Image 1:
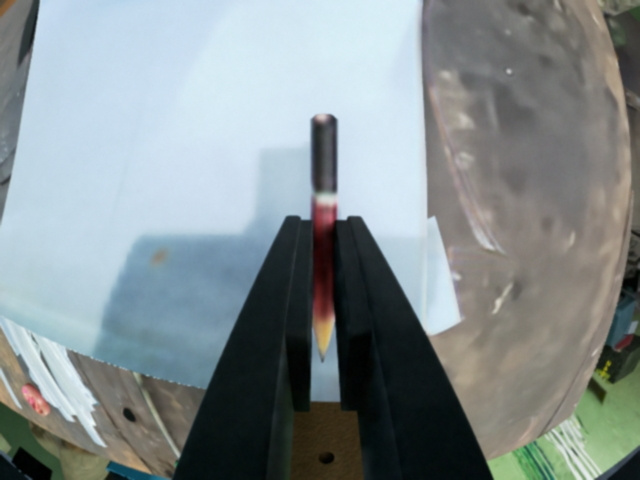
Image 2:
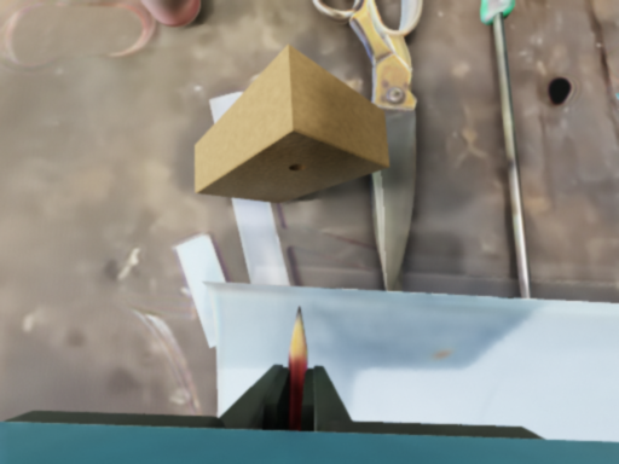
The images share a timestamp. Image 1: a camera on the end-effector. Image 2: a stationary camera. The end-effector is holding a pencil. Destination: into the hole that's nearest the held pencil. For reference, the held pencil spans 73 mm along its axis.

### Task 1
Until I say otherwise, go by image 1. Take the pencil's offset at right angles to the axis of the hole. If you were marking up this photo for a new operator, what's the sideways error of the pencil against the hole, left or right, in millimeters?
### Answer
Right, 2.3 mm

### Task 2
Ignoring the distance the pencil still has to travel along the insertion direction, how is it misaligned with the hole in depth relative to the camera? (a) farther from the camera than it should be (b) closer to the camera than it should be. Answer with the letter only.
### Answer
a

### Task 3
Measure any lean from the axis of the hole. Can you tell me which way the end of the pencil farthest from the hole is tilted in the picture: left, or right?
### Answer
Right

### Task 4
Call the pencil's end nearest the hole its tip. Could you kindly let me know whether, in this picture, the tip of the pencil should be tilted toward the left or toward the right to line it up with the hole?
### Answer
The tip should be tilted toward the right.

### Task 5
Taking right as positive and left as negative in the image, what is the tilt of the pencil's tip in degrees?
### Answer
-4.7°
